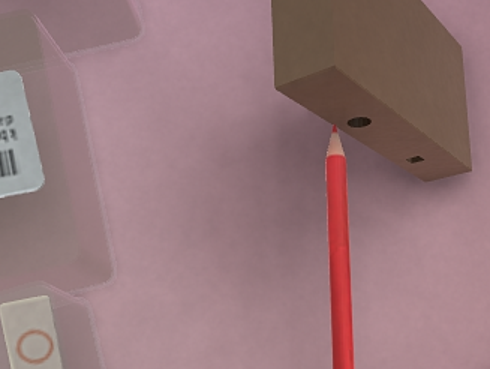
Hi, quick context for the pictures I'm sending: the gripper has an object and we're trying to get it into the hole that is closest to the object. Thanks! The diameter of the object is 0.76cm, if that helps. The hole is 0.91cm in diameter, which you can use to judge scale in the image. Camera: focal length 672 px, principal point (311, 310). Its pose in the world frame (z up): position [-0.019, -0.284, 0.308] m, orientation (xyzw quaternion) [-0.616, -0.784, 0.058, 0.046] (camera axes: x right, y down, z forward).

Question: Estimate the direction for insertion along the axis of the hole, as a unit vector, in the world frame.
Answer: [-0.96, -0.28, 0.00]

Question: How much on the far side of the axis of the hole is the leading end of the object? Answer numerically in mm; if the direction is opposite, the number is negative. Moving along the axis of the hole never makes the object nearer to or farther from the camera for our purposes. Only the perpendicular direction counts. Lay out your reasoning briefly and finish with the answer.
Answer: Leading end at (334, 125), hole at (359, 122)
Gap along the axis ≈ 1.9 mm
Pushed straight in, it lands at (334, 120)
Its miss has a component of 4.2 px towards the camera
Scale that way ≈ 1.14 px/mm
Offset = 4.2 / 1.14 = 3.7 mm
Answer: -3.7

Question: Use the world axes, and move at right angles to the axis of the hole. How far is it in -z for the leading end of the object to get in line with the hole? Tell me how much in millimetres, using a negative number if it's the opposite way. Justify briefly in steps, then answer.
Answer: Move right ≈ 9.2 mm, along [-0.28, 0.96, 0.08]
Move away from the camera ≈ 3.7 mm, along [-0.02, 0.07, -1.00]
z: 9.2 × 0.08 + 3.7 × -1.0 = -3.0 mm
Answer: +3.0

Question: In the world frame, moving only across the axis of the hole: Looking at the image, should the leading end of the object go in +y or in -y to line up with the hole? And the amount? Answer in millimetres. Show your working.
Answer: Move right ≈ 9.2 mm, along [-0.28, 0.96, 0.08]
Move away from the camera ≈ 3.7 mm, along [-0.02, 0.07, -1.00]
y: 9.2 × 0.96 + 3.7 × 0.07 = 9.1 mm
Answer: 9.1 mm +y

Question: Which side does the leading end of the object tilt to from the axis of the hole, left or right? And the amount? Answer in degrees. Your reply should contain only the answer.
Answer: 1 deg right

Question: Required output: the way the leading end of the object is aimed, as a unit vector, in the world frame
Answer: [-0.96, -0.26, -0.04]

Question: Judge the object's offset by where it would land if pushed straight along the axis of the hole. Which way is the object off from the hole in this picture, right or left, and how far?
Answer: Left, 9.2 mm
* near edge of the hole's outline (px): (359, 117)
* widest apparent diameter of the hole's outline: 24 px
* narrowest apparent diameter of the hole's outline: 10 px
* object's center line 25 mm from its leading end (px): (336, 189)
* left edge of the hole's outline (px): (346, 123)
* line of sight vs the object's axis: 64 deg
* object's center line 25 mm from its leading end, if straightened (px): (337, 190)
